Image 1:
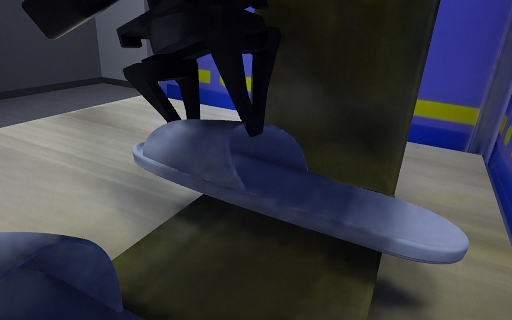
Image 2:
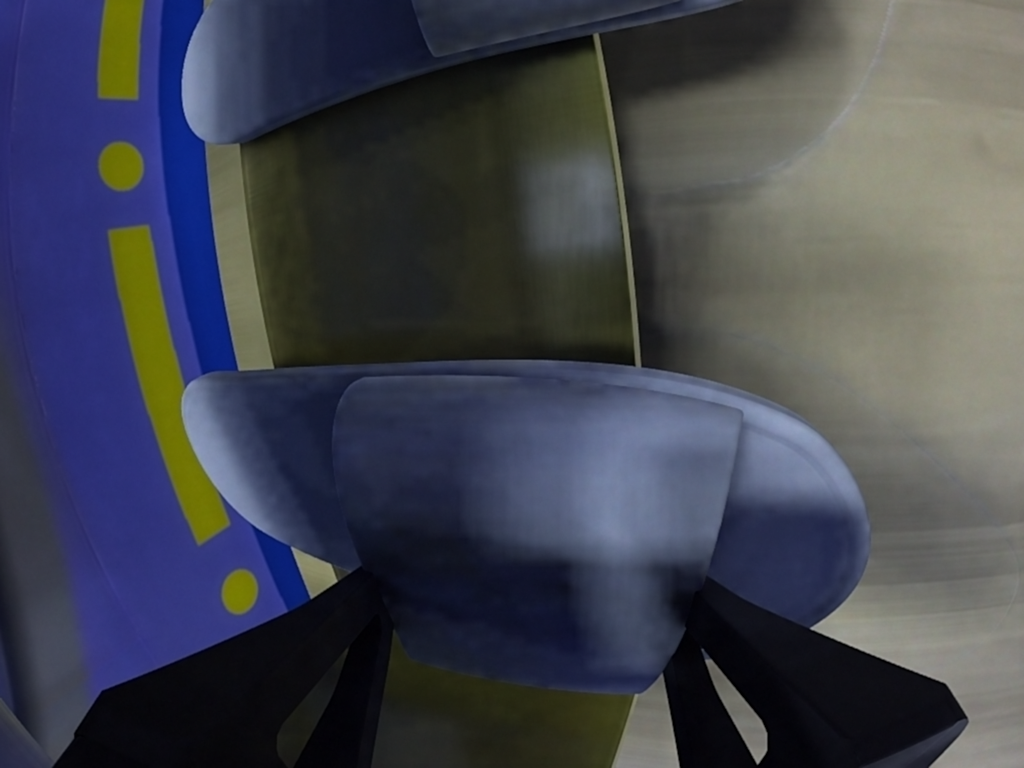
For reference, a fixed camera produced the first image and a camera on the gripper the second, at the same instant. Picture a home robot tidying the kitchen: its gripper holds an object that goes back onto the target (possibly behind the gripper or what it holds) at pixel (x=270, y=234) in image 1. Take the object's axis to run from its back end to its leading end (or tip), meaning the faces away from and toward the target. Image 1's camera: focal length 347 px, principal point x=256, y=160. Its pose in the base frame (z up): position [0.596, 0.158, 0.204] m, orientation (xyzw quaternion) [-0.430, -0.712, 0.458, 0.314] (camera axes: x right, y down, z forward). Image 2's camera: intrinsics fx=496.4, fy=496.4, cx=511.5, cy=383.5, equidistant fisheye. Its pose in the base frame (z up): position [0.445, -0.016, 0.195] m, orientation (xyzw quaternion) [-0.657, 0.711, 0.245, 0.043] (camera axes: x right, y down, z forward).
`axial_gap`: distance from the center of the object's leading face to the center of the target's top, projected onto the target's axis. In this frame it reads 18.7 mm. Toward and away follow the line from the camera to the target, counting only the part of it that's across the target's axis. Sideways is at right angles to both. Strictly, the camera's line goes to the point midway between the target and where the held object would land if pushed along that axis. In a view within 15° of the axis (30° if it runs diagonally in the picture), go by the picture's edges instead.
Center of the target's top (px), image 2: x=419, y=400
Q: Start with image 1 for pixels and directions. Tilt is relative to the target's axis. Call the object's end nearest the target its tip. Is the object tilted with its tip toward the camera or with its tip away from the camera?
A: It's tilted 10° with its tip toward the camera.
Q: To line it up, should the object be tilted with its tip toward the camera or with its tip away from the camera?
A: Tilt it 10° with its tip away from the camera.
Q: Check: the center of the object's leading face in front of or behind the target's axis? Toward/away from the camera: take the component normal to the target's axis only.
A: Behind
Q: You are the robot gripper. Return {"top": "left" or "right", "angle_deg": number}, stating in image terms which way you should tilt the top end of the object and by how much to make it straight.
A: {"top": "left", "angle_deg": 5}
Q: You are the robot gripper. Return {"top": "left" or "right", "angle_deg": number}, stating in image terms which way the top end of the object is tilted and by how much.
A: {"top": "right", "angle_deg": 5}
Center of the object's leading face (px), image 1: x=275, y=192
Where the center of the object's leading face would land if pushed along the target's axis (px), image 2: x=454, y=472
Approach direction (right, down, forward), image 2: [0.38, -0.29, 0.88]
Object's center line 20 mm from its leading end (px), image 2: x=395, y=537
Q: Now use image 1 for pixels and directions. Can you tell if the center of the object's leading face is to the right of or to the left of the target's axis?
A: Right
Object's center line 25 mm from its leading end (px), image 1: x=281, y=162
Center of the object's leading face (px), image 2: x=427, y=497
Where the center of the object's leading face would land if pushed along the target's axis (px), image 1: x=273, y=213
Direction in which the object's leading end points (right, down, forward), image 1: [-0.16, 0.96, 0.23]
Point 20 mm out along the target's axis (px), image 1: x=272, y=210
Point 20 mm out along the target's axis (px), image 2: x=385, y=420
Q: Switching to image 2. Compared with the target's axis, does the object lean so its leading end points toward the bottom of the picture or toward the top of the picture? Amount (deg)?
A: 8 degrees up
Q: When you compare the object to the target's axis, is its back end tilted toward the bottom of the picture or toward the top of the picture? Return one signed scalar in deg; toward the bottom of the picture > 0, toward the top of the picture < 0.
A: +8
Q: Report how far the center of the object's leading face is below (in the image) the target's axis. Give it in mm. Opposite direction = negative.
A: +28
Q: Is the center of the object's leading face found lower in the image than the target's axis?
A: Yes
